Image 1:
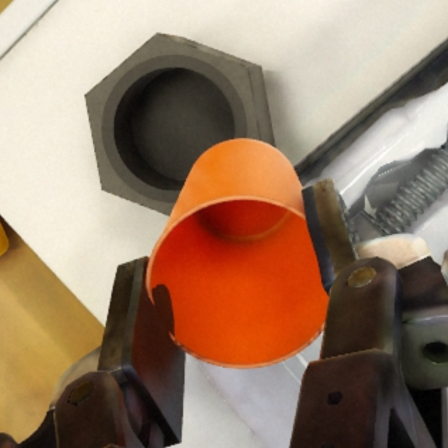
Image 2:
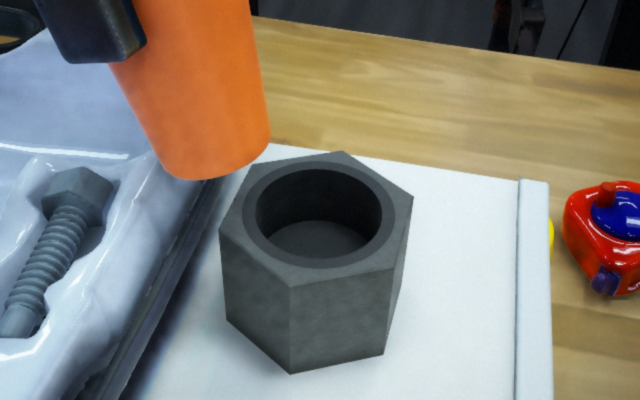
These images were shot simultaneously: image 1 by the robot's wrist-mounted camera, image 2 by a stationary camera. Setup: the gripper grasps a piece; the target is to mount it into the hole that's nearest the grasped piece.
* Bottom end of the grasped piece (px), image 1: (242, 190)
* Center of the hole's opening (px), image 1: (173, 129)
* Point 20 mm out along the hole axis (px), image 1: (159, 134)
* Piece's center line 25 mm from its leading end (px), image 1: (242, 231)
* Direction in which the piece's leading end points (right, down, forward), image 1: [-0.01, -0.32, 0.95]
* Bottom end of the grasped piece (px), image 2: (217, 149)
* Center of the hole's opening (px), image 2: (318, 211)
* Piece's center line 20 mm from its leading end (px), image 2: (194, 82)
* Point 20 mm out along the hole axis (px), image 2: (320, 157)
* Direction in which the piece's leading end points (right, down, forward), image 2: [0.21, 0.80, 0.56]
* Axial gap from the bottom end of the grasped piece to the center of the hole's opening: 23.7 mm
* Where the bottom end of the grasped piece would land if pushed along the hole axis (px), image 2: (222, 213)
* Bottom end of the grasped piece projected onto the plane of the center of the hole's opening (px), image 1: (251, 178)
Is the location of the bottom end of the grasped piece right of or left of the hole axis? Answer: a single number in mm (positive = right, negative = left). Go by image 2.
-27.3
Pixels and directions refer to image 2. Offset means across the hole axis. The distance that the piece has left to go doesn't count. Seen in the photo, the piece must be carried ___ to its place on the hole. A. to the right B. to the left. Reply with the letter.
A
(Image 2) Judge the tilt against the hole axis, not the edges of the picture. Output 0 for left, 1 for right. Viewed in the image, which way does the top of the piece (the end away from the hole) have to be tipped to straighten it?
1
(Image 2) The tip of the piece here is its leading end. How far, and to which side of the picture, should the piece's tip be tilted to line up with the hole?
13° to the left
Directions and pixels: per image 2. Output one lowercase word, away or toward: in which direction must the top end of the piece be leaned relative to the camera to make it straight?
toward
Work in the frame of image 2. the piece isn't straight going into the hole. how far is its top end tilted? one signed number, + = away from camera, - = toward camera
+9°
